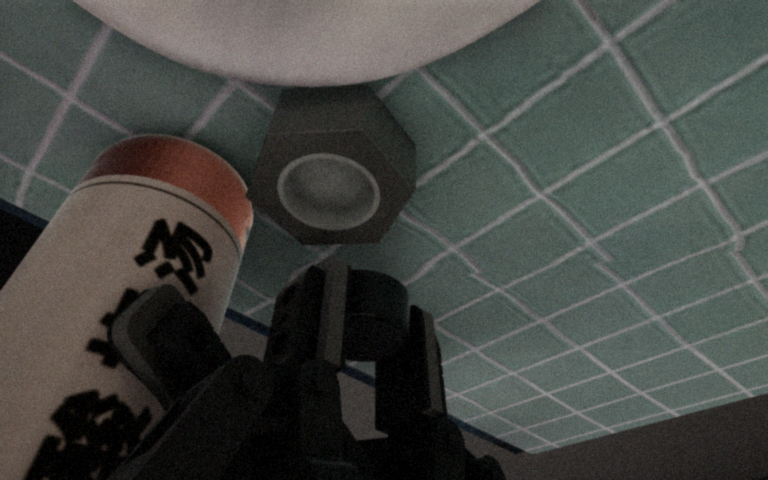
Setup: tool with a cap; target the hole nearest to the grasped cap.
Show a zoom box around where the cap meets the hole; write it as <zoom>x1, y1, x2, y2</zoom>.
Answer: <zoom>190, 120, 510, 440</zoom>
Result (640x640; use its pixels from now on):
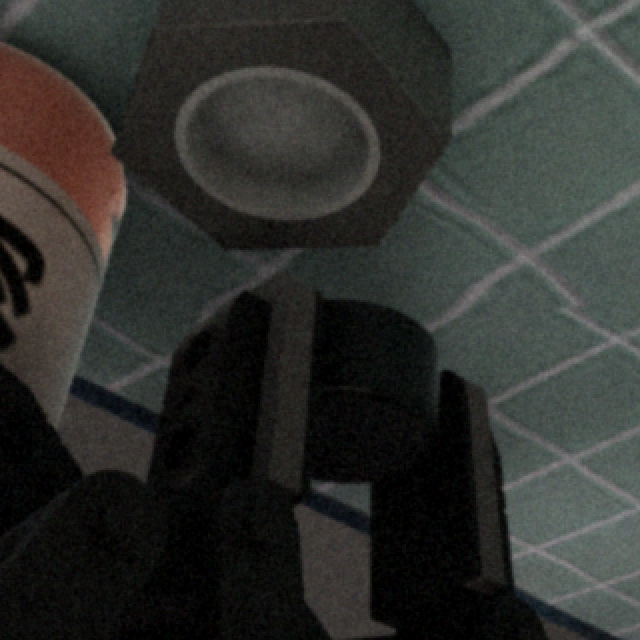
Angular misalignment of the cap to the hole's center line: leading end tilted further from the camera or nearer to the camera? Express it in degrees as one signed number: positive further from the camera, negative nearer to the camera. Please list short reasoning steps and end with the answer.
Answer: If it were straight, the cap would be seen about 55° from end-on
It's seen about 55° from end-on
Its tail end leans 55 - 55 = 0°
So: 0
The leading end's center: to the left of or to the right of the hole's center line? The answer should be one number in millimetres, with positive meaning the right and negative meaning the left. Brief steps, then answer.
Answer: Leading end at (348, 355), hole at (277, 149)
Gap along the axis ≈ 27.3 mm
Pushed straight in, it lands at (358, 235)
Its miss has a component of 91.1 px to the right
Scale that way ≈ 5.6 px/mm
Offset = 91.1 / 5.6 = 16.3 mm
So: +16.3
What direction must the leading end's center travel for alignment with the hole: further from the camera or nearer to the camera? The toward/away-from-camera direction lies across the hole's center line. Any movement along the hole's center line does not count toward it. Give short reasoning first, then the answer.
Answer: Leading end at (348, 355), hole at (277, 149)
Gap along the axis ≈ 27.3 mm
Pushed straight in, it lands at (358, 235)
Its miss has a component of 74.8 px further from the camera
Scale that way ≈ 3.93 px/mm
Offset = 74.8 / 3.93 = 19.0 mm
So: Nearer
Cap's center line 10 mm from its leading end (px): (343, 406)
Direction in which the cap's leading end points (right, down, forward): [0.05, -0.74, 0.67]
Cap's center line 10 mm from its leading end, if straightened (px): (344, 405)
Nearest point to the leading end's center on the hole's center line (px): (256, 270)
